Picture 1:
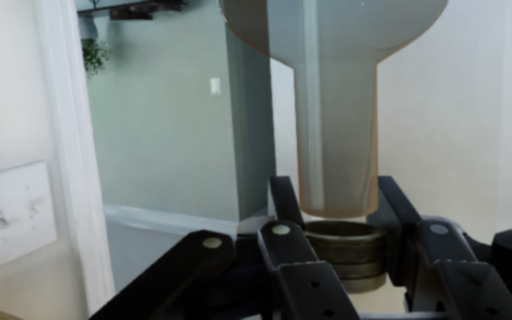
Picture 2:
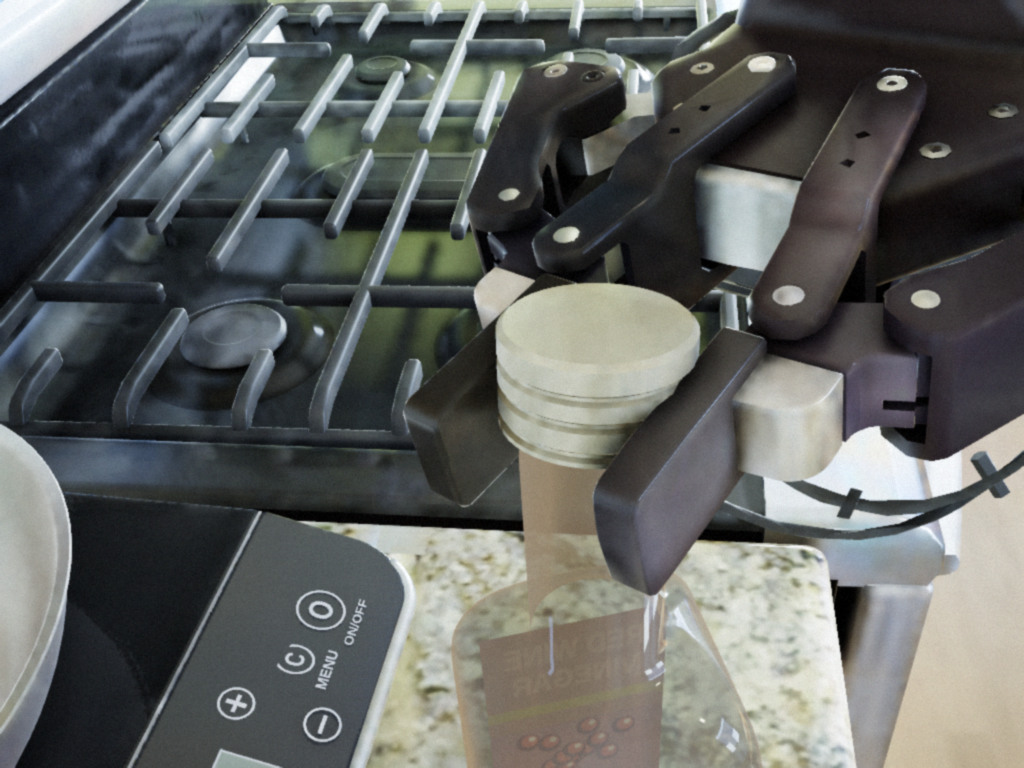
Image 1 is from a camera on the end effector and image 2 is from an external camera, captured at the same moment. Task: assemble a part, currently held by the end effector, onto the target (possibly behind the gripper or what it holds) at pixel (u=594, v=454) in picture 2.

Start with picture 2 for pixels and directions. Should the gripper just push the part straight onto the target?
Not yet. Swing the part's back end 9° closer to the camera, pivoting on its leading end. Shift the part 0.7 mm closer to the camera. Then guide it straight on.
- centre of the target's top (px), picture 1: (338, 205)
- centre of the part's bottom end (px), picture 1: (338, 228)
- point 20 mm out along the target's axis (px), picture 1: (339, 263)
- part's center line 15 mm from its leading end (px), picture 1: (337, 273)
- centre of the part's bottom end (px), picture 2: (595, 417)
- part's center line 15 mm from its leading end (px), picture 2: (597, 331)
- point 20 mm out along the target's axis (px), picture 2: (593, 355)
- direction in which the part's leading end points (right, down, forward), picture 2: [0.02, 0.88, 0.48]
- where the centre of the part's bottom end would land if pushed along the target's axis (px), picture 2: (595, 451)
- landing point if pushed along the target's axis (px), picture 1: (337, 206)
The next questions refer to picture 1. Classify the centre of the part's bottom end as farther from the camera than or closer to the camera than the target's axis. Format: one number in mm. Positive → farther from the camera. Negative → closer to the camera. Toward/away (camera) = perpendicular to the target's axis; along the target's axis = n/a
-0.7
